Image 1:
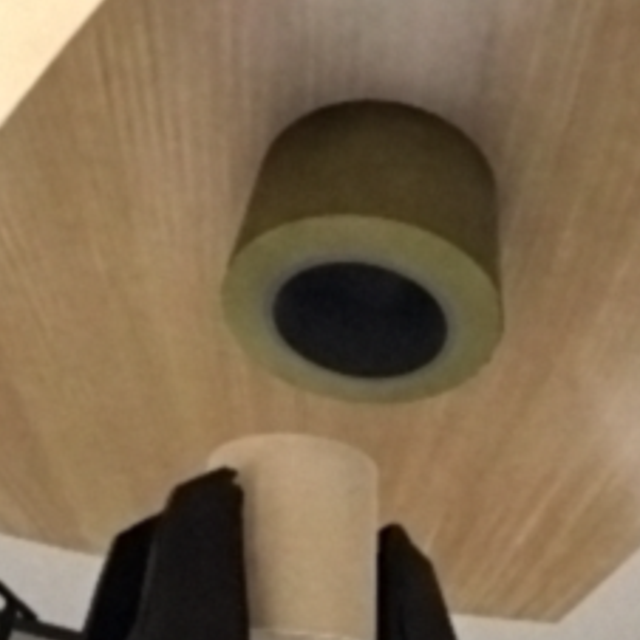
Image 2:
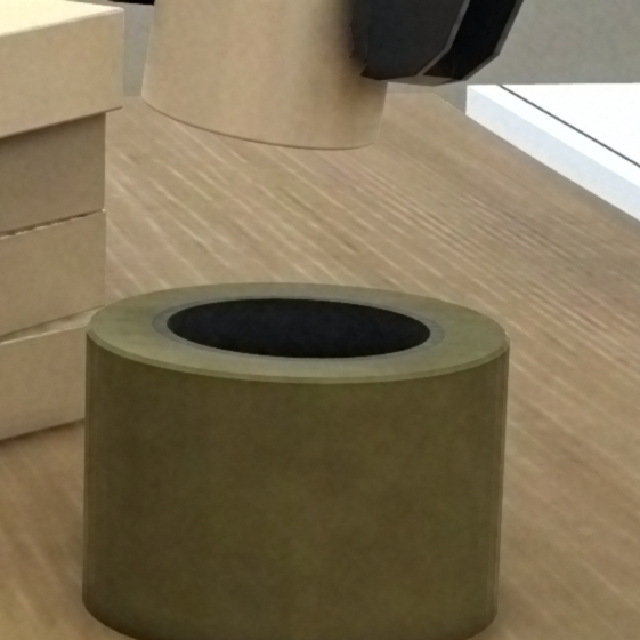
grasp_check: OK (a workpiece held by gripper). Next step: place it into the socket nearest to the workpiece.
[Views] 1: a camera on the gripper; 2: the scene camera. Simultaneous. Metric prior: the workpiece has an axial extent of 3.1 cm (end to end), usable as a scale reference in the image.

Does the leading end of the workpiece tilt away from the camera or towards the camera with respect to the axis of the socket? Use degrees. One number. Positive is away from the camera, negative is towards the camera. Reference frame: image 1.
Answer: -3.9

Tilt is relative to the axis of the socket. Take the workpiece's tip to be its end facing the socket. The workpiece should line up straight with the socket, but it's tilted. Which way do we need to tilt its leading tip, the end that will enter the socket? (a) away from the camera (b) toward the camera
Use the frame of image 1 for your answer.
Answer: a

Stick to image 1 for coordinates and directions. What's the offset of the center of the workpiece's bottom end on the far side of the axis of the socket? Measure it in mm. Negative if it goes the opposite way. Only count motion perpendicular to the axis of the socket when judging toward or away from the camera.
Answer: +7.4

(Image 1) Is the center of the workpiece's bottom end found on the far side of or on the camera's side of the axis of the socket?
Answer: far side

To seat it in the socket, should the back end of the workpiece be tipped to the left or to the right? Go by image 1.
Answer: left

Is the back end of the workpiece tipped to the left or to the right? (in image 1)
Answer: right
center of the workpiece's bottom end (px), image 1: (293, 469)
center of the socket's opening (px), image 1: (359, 325)
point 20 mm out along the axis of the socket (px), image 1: (345, 417)
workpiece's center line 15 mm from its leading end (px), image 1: (289, 553)
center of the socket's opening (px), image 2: (298, 327)
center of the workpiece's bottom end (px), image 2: (259, 117)
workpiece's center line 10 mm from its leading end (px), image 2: (273, 35)
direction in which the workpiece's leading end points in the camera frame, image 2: [-0.17, 0.93, 0.31]
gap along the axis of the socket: 27.5 mm
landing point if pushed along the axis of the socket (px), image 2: (253, 342)
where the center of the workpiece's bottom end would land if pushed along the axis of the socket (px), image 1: (317, 343)

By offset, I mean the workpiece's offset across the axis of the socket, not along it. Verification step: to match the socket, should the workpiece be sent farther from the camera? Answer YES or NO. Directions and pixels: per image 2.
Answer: YES

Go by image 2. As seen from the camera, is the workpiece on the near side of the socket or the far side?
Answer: near
